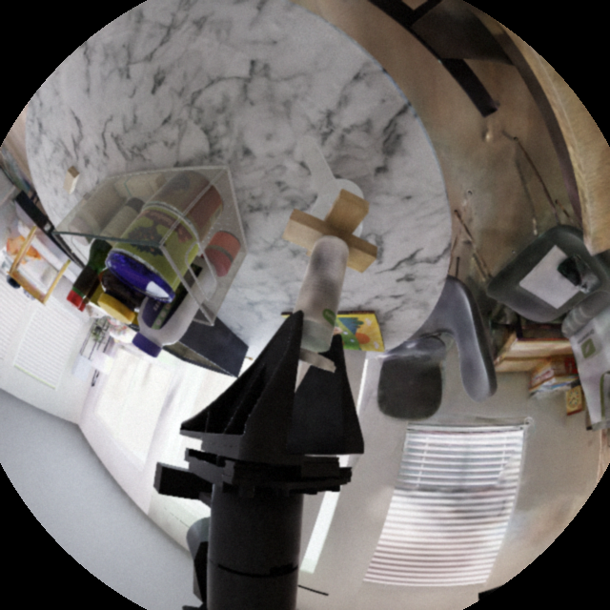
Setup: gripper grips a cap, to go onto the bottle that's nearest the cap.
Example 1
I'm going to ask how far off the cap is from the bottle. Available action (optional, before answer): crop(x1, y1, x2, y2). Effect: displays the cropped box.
crop(250, 300, 360, 410)
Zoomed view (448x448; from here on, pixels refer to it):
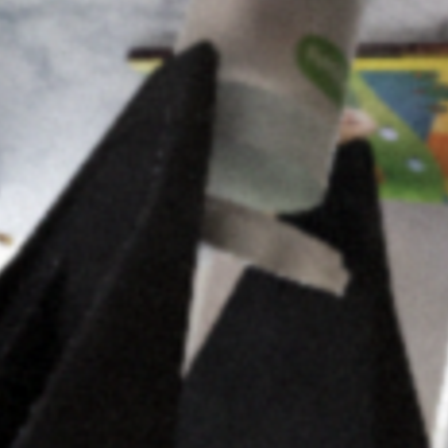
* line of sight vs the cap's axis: 83°
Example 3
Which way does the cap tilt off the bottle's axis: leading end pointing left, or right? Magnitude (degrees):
6° right
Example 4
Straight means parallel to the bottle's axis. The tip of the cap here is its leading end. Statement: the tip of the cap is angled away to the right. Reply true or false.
true
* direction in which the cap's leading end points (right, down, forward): [0.35, -0.89, 0.29]
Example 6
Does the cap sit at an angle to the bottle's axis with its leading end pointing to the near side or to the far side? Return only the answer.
near side
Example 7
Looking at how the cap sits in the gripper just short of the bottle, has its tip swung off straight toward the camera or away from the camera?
Its tip has swung 11° toward the camera.
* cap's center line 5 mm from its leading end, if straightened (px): [238, 248]
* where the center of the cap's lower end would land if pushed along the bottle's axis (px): [254, 186]
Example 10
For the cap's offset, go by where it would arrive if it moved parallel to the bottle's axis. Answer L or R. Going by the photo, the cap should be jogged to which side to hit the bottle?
L
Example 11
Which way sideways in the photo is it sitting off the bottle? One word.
right
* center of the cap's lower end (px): [246, 217]
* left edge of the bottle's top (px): [143, 153]
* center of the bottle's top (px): [233, 177]
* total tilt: 13°
